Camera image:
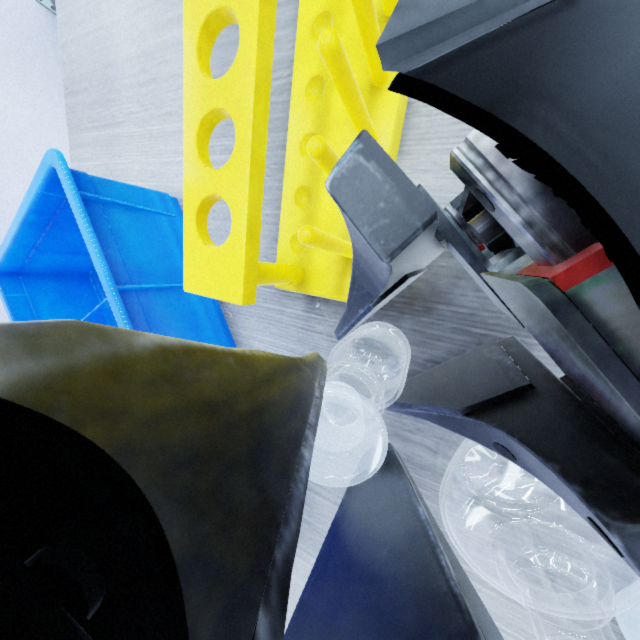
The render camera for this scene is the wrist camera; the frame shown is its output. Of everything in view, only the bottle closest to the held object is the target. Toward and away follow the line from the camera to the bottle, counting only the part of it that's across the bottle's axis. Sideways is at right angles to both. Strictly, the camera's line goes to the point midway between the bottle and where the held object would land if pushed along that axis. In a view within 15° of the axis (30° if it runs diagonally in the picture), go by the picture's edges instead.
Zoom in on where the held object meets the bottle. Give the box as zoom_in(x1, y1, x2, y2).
zoom_in(280, 320, 410, 450)
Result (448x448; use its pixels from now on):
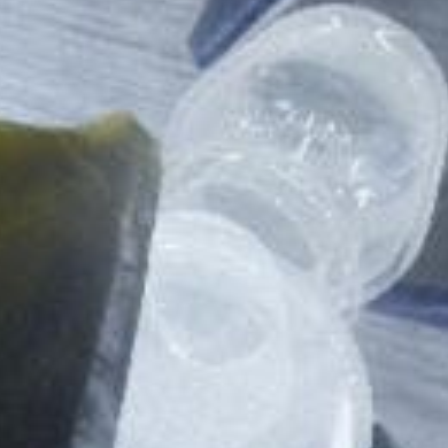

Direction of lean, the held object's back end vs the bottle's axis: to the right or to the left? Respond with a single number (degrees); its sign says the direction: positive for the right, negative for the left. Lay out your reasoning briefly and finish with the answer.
Leading end at [196, 290]
20 mm back along its center line: [172, 398]
If it were straight, that would be at [128, 384]
The difference has a component of 43.7 px to the right
At about 10.33 px/mm, that's 43.7 / 10.33 = 4.2 mm
Its back end leans asin(4.2 / 20) = 12° that way, so its leading end points to the left
Answer: 12

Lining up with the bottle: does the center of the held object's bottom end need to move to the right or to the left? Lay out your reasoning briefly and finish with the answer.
Leading end at [196, 290], bottle at [228, 272]
Gap along the axis ≈ 6.4 mm
Pushed straight in, it lands at [213, 266]
Its miss has a component of 16.0 px to the left
Scale that way ≈ 7.95 px/mm
Offset = 16.0 / 7.95 = 2.0 mm
Answer: right
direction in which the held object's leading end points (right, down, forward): [0.19, -0.20, 0.96]
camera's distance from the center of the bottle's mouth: 11.2 cm
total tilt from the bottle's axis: 13°
